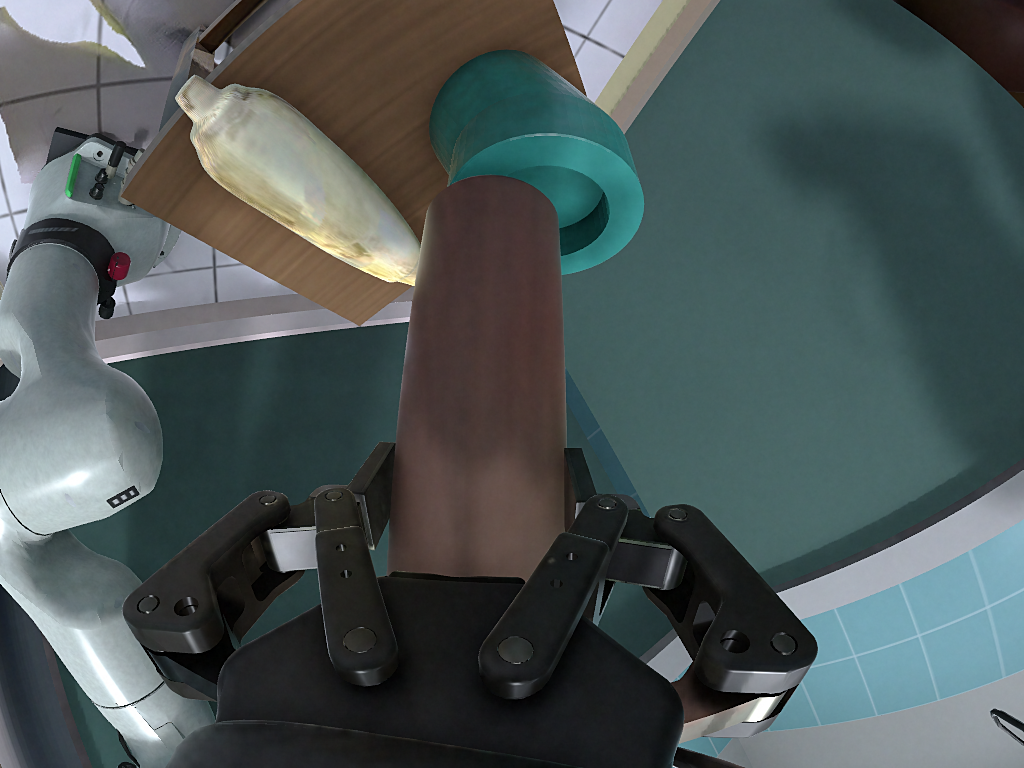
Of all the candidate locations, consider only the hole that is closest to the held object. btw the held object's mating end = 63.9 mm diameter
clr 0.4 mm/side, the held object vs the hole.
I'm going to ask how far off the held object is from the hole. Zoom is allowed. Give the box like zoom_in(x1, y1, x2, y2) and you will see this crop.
zoom_in(200, 110, 740, 650)
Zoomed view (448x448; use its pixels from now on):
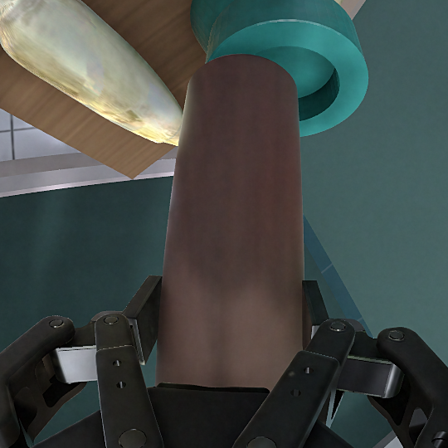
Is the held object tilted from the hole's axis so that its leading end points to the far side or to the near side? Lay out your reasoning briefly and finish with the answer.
Leading end at [242, 91]
50 mm back along its center line: [238, 163]
If it were straight, that would be at [240, 160]
The difference has a component of 3.2 px to the far side
At about 1.12 px/mm, that's 3.2 / 1.12 = 2.9 mm
Its tail end leans asin(2.9 / 50) = 3° that way, so its leading end points to the near side
=> Near side
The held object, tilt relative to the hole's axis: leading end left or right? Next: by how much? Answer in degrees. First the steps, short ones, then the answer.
Leading end at [242, 91]
50 mm back along its center line: [238, 163]
If it were straight, that would be at [240, 160]
The difference has a component of 1.8 px left
At about 1.96 px/mm, that's 1.8 / 1.96 = 0.9 mm
Its tail end leans asin(0.9 / 50) = 1° that way, so its leading end points right
=> Right, 1°
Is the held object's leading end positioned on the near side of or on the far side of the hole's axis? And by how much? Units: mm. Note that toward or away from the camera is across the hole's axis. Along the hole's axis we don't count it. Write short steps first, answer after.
Leading end at [242, 91], hole at [286, 88]
Gap along the axis ≈ 4.9 mm
Pushed straight in, it lands at [242, 85]
Its miss has a component of 3.1 px to the near side
Scale that way ≈ 1.19 px/mm
Offset = 3.1 / 1.19 = 2.6 mm
=> Near side, 2.6 mm
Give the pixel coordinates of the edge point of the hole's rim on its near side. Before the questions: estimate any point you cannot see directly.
[288, 45]
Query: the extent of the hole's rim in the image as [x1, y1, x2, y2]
[232, 46, 339, 122]
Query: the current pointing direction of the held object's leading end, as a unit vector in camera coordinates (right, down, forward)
[0.02, -0.93, 0.36]
